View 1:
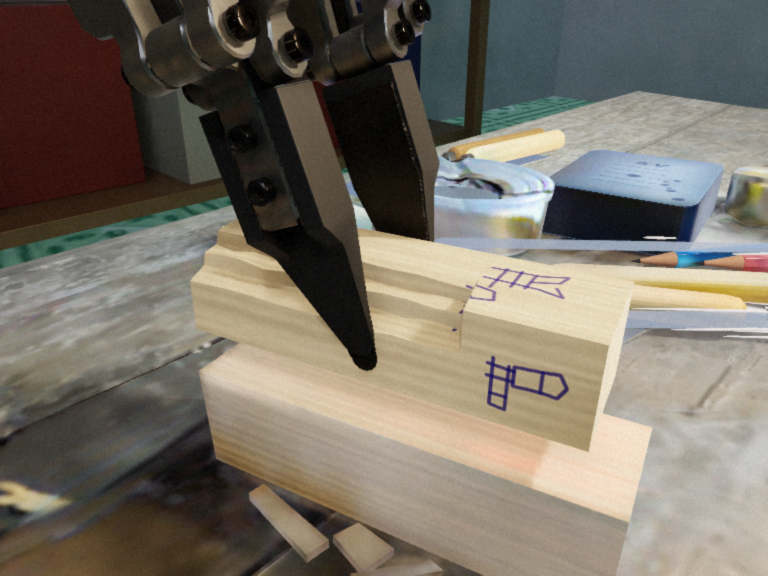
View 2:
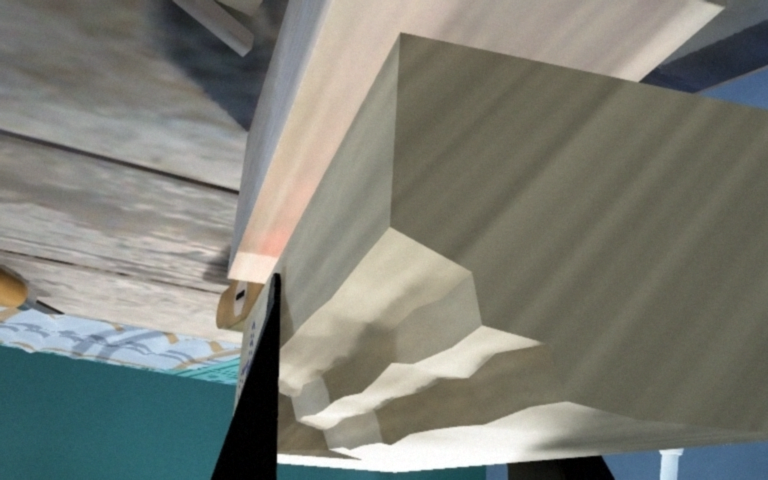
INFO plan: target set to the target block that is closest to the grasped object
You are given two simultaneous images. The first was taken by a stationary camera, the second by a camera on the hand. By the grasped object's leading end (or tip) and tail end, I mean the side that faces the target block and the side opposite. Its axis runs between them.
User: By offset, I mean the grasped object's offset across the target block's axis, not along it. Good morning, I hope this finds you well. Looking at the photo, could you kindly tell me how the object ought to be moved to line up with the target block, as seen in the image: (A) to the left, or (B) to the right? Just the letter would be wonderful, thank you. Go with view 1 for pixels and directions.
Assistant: B
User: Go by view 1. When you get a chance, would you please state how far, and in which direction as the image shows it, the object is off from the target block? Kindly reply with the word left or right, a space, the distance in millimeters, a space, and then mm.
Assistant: left 4.1 mm
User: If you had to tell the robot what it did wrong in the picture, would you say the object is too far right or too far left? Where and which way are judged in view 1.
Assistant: I'd say it's too far left.
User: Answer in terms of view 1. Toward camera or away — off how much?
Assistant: 4.7 mm away from the camera.
